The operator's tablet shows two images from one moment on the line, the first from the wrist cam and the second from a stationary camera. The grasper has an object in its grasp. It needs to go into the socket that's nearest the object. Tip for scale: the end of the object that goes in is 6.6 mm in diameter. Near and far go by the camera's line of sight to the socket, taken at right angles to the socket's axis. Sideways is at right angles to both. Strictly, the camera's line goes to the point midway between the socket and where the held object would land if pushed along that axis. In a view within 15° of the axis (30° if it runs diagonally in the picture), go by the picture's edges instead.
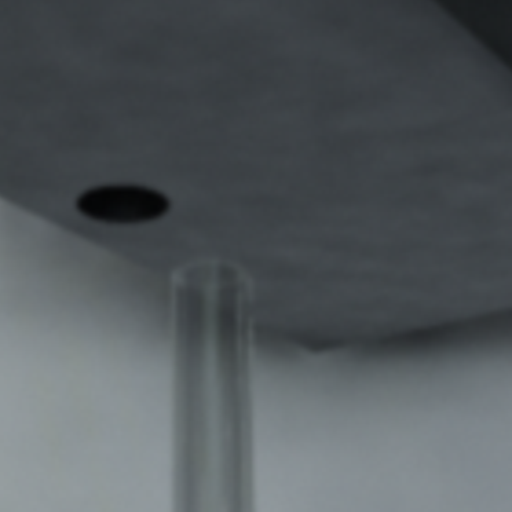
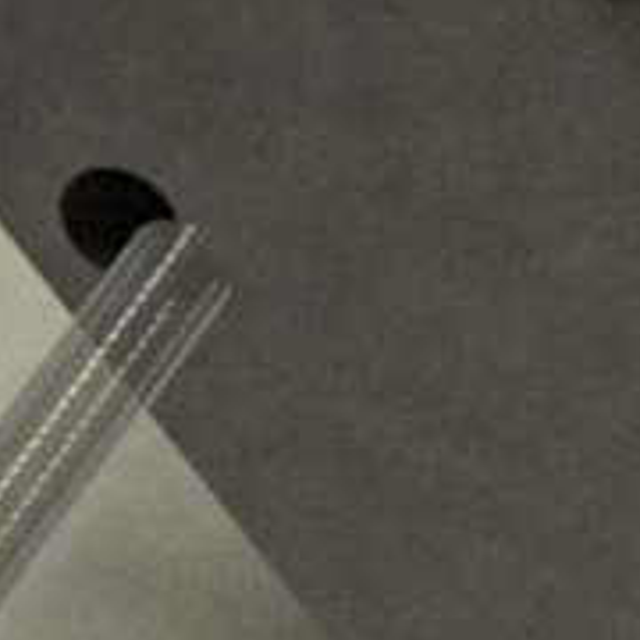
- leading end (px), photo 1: (210, 274)
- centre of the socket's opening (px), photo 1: (123, 204)
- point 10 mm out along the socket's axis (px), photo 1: (120, 310)
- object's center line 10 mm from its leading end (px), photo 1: (211, 386)
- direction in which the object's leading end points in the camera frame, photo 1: [-0.06, -0.90, 0.43]
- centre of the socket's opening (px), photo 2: (120, 224)
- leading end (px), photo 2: (180, 267)
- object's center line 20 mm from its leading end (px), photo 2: (49, 446)
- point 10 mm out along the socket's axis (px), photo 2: (54, 308)
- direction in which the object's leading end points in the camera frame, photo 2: [0.27, -0.55, 0.79]
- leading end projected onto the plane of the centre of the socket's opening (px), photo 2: (231, 201)
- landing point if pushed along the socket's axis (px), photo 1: (210, 190)

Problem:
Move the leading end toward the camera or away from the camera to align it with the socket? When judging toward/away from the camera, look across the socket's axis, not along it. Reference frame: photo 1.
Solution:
away

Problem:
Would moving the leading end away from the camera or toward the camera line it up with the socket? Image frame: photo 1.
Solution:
away

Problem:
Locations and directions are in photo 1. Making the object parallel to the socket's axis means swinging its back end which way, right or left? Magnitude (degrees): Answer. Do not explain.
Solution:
left, 1°
